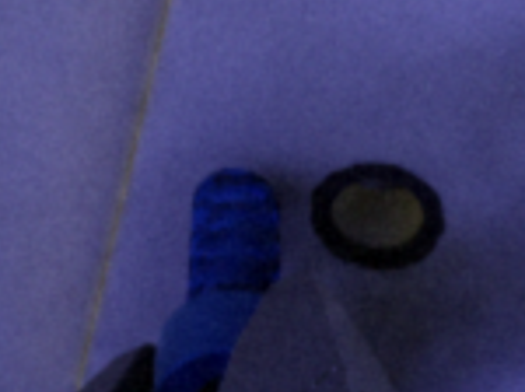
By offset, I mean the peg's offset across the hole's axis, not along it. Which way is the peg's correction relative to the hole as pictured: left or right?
Right
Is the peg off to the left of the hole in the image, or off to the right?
It's off to the left.
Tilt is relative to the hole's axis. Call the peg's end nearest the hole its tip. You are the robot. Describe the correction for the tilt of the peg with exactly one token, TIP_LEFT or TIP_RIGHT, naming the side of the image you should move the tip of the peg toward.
TIP_RIGHT
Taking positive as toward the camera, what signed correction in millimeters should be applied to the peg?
-2.1 mm
